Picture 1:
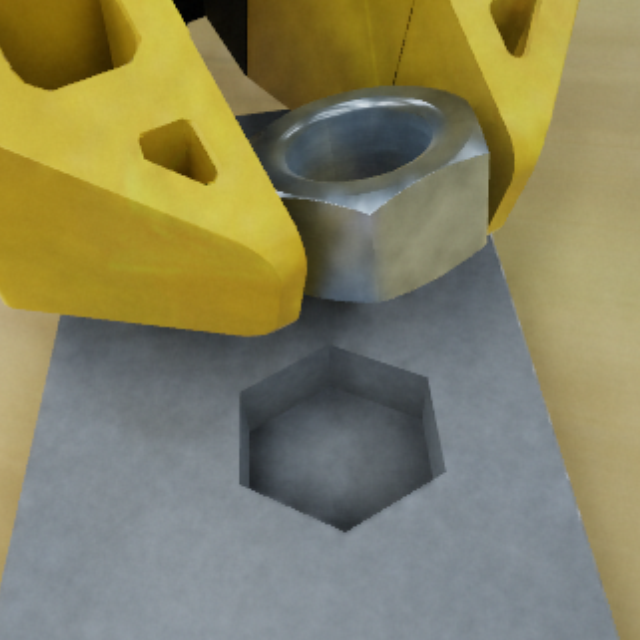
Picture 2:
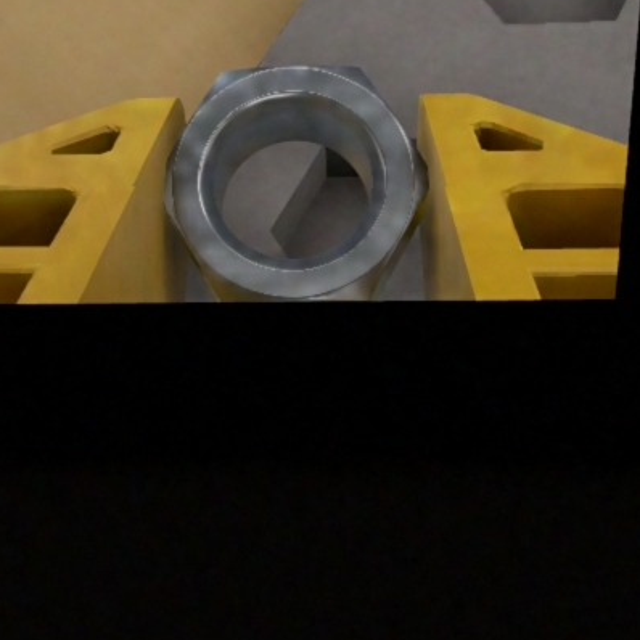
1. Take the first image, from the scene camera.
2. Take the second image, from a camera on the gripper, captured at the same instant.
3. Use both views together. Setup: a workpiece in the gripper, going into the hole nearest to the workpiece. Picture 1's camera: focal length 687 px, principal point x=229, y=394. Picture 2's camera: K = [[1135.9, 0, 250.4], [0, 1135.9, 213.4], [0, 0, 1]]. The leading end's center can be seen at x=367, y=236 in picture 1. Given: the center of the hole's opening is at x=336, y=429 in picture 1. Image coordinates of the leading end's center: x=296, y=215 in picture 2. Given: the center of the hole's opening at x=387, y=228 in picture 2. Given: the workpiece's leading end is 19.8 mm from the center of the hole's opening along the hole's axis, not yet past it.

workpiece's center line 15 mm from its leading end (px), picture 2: x=291, y=166
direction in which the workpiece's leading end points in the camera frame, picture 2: [0.07, 0.28, 0.96]
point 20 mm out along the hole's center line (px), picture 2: x=393, y=143

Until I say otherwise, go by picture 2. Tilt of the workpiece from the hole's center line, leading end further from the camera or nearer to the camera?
further
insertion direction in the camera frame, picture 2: [0.07, 0.44, 0.90]

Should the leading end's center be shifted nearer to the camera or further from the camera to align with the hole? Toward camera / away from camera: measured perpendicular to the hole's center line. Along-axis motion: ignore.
further

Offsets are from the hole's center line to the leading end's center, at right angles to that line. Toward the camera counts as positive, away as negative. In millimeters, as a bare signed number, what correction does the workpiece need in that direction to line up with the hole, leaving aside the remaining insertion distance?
-7.9
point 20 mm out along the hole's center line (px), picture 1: x=330, y=318
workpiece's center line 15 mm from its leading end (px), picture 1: x=351, y=100
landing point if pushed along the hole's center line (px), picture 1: x=366, y=353
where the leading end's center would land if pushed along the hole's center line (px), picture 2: x=302, y=290
